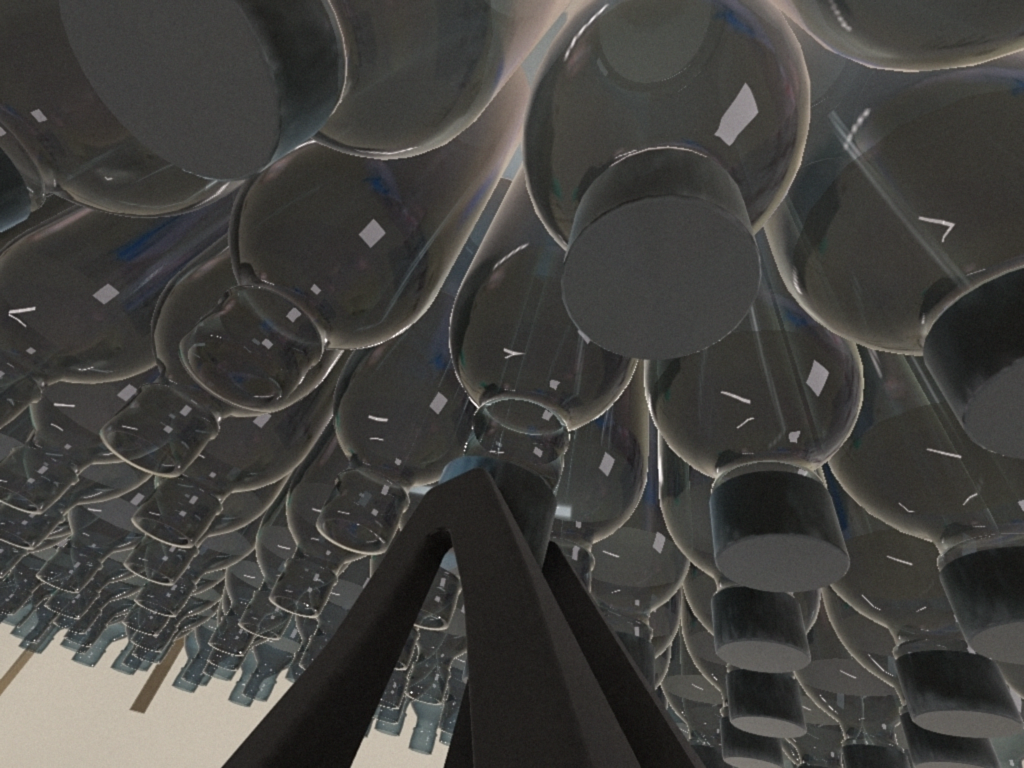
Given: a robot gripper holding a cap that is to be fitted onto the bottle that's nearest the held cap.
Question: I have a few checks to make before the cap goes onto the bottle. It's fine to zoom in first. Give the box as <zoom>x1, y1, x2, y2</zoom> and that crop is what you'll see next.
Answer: <zoom>400, 370, 620, 590</zoom>
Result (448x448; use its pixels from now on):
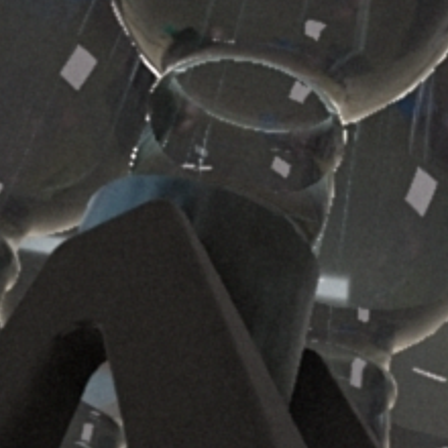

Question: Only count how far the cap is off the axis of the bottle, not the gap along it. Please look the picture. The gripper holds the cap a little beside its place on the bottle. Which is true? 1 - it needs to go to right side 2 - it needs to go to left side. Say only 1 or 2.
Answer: 1

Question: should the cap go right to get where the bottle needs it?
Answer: yes

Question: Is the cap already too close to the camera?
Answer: Yes

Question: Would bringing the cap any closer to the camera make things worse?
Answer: Yes

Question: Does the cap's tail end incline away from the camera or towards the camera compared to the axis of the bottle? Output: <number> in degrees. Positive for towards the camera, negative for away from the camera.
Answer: -3.7

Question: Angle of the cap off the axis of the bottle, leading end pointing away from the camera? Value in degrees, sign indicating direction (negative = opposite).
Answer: -3.7

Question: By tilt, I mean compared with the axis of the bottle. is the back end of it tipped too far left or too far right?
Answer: left

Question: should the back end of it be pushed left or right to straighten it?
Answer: right
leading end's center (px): (201, 248)
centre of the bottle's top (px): (218, 234)
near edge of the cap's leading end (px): (216, 185)
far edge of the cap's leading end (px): (189, 299)
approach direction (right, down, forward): [0.20, -0.69, 0.69]
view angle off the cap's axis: 62.3°
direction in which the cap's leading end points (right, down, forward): [0.27, -0.72, 0.64]
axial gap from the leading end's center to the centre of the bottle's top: 4.0 mm
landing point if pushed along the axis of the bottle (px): (209, 219)
